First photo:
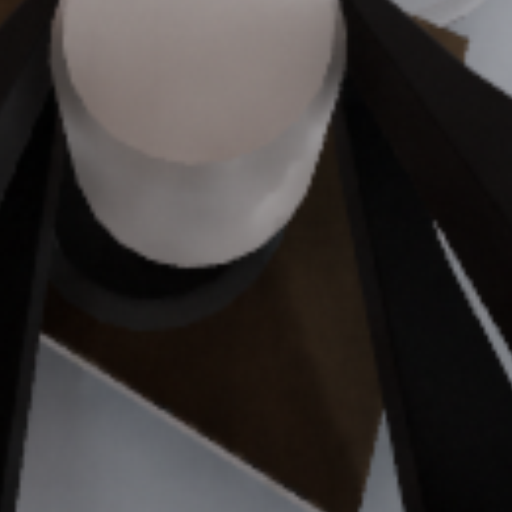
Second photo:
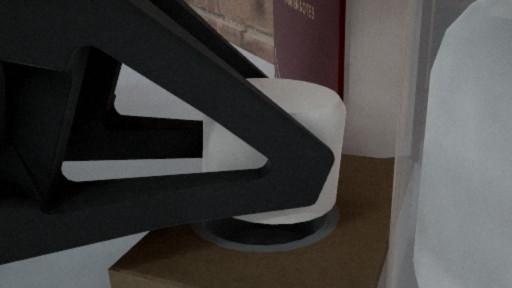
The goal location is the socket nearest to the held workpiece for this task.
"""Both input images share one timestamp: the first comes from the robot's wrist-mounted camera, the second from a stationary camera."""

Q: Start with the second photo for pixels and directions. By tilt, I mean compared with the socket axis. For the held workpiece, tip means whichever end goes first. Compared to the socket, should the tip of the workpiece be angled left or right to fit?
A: Right.

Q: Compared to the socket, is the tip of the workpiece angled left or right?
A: Left.

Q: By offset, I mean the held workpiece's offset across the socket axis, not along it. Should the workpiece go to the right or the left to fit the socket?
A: It should go to the left.

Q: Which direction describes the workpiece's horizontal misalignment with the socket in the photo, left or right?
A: Right

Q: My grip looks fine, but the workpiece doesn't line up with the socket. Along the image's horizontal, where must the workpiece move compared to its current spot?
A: To the left of it.

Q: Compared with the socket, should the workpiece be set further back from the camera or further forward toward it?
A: Further back

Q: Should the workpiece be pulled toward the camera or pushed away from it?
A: pushed
